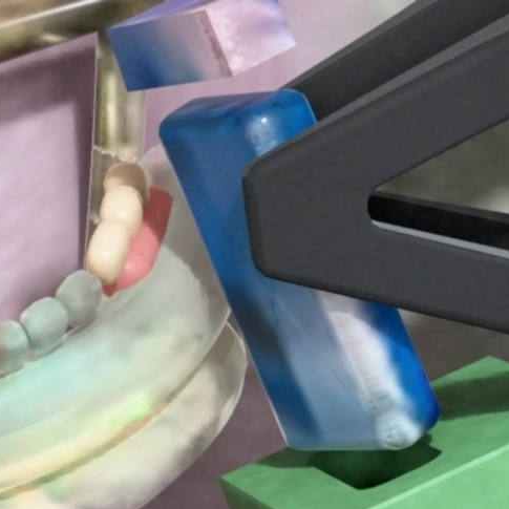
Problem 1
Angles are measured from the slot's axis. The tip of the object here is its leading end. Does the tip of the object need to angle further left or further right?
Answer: Further left

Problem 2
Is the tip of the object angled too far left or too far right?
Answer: Too far right

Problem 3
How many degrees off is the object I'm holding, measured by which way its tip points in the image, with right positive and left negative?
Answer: 2°
